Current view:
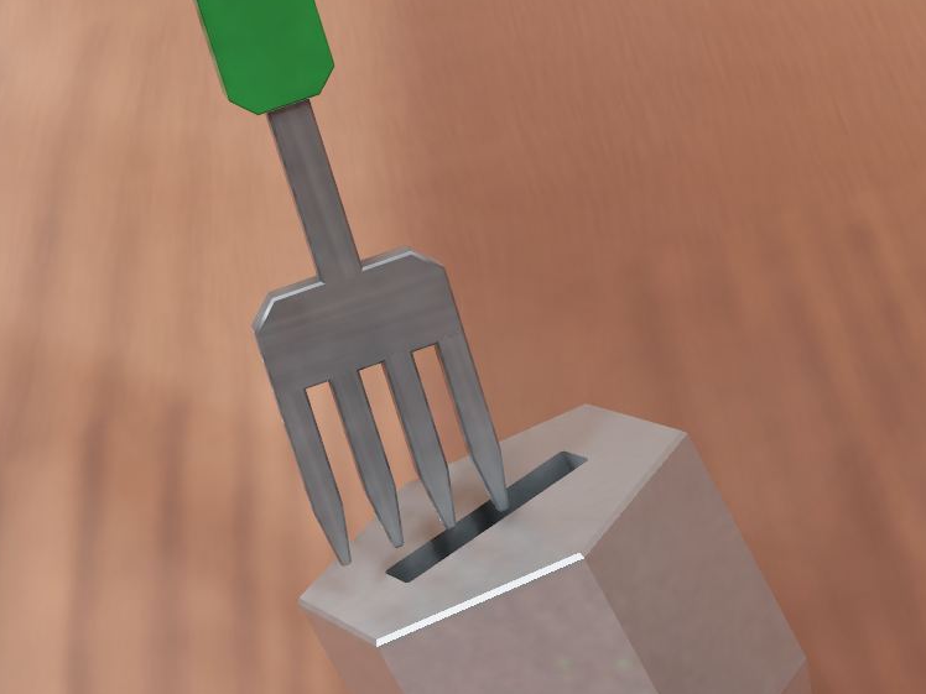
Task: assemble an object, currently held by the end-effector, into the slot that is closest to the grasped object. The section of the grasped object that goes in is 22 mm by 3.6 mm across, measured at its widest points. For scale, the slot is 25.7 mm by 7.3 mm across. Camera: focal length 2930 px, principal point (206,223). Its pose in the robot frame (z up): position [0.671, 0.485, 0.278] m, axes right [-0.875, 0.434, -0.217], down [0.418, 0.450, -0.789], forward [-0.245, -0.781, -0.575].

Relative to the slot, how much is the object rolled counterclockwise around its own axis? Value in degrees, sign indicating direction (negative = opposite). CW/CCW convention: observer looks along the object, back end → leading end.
-14

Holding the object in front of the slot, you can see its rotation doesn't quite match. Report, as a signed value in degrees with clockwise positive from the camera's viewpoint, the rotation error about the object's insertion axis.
+14 degrees

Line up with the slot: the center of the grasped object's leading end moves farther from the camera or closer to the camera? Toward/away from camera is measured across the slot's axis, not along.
farther

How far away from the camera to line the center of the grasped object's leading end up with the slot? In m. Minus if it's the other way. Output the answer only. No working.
0.003

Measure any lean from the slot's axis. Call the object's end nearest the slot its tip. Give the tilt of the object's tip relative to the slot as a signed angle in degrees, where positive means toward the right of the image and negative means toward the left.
-11°

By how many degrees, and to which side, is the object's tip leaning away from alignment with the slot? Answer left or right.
11 degrees, left

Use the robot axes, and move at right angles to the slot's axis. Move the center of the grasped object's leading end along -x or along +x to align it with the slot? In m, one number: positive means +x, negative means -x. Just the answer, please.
-0.008

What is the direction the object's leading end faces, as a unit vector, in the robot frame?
[0.06, 0.36, -0.93]

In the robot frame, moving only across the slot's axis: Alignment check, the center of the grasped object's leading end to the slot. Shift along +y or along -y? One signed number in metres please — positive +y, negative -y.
-0.001

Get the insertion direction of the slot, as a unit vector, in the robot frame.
[-0.12, 0.42, -0.90]

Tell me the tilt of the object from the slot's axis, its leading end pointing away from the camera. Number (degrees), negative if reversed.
1

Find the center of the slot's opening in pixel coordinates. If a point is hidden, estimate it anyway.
(486,515)

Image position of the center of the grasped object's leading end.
(423,533)

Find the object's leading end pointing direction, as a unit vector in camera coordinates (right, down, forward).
[0.30, 0.92, 0.24]

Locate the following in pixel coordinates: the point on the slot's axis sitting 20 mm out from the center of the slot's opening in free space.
(404,367)

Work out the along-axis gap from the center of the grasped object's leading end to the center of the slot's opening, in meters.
0.003

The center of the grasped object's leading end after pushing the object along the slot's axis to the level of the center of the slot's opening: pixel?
(434,555)

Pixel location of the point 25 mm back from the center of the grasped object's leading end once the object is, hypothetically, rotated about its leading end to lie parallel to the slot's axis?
(318,346)

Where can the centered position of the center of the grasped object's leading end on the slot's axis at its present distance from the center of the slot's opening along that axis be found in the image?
(474,494)

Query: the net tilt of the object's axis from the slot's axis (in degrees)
11
